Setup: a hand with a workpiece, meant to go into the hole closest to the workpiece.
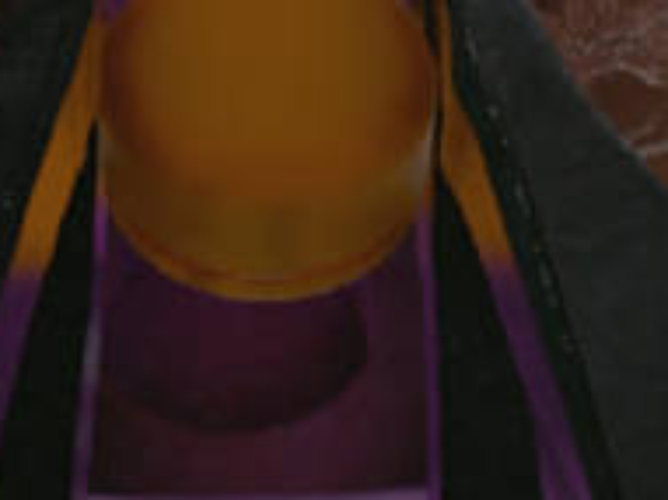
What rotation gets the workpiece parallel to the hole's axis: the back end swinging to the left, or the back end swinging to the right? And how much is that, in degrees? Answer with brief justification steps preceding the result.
Leading end at [264, 170]
10 mm back along its center line: [265, 109]
If it were straight, that would be at [265, 111]
The difference has a component of 0.3 px to the right
At about 11.23 px/mm, that's 0.3 / 11.23 = 0.0 mm
Its back end leans asin(0.0 / 10) = 0° that way
Answer: 0°
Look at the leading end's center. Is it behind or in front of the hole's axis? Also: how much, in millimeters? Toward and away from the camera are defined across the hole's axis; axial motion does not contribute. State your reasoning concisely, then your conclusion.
Leading end at [264, 170], hole at [231, 309]
Gap along the axis ≈ 24.7 mm
Pushed straight in, it lands at [261, 285]
Its miss has a component of 24.5 px away from the viewer
Scale that way ≈ 7.36 px/mm
Offset = 24.5 / 7.36 = 3.3 mm
Answer: 3.3 mm behind
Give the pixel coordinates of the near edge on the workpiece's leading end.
[265, 302]
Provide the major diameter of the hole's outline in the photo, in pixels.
289
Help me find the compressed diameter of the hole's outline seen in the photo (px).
233
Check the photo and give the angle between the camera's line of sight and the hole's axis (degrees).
27
